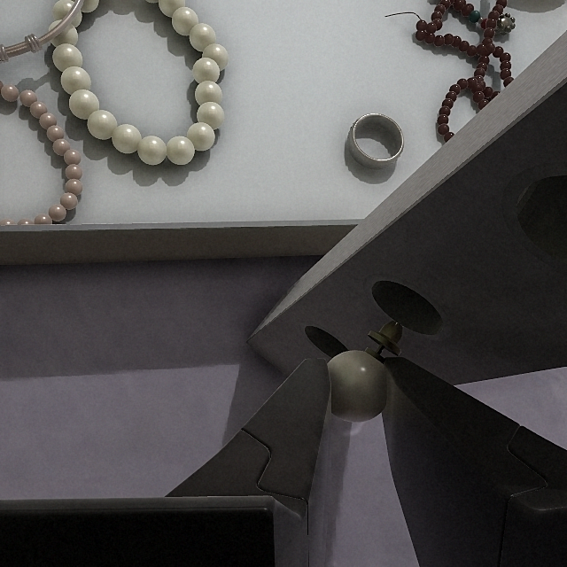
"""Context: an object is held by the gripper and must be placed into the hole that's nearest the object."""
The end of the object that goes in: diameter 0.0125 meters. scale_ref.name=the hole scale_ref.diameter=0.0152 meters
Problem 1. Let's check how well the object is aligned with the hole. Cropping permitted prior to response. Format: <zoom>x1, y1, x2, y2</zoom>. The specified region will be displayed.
<zoom>320, 280, 510, 470</zoom>
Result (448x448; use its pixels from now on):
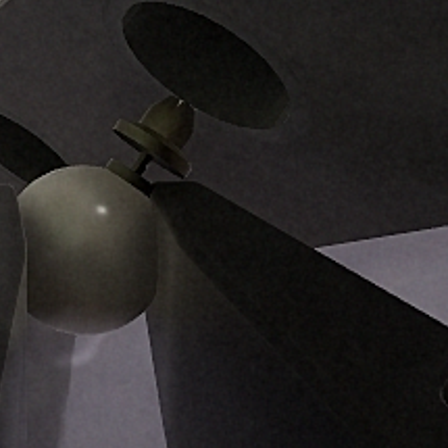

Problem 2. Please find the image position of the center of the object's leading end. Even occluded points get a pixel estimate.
(184, 101)

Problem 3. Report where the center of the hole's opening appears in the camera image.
(203, 66)

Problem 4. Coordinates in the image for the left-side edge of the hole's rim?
(123, 13)

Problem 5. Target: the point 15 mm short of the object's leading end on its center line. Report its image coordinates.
(76, 260)

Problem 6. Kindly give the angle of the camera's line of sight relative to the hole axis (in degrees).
64

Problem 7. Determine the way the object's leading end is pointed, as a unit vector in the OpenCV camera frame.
[0.57, -0.81, 0.08]

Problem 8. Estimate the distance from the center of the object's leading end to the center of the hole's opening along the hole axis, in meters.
0.0035

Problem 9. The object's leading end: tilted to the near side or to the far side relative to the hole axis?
Near side

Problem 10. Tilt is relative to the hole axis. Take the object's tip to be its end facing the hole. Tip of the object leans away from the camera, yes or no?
No

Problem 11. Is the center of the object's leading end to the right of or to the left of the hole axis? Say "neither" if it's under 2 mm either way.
neither
